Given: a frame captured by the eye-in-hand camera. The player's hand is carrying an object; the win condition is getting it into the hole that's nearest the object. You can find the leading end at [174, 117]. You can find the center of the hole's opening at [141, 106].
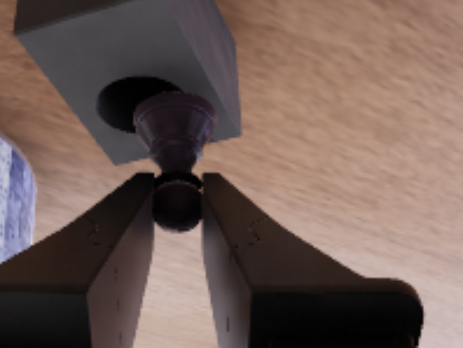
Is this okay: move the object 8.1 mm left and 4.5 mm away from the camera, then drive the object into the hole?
Yes. It's already straight, so go ahead.
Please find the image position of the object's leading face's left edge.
[133, 117]
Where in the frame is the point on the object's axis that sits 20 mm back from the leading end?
[176, 186]
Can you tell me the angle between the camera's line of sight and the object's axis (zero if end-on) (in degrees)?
52 degrees
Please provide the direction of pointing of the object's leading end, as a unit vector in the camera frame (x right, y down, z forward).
[-0.02, -0.82, 0.57]
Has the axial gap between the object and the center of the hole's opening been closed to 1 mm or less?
no
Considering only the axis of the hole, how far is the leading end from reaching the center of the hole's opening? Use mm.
7.1 mm
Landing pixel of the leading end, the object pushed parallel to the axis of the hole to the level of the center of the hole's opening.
[174, 94]
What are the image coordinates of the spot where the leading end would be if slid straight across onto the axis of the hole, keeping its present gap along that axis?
[141, 128]
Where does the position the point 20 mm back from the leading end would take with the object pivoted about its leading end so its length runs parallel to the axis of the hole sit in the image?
[176, 186]
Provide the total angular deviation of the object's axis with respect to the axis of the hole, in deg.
1 degree
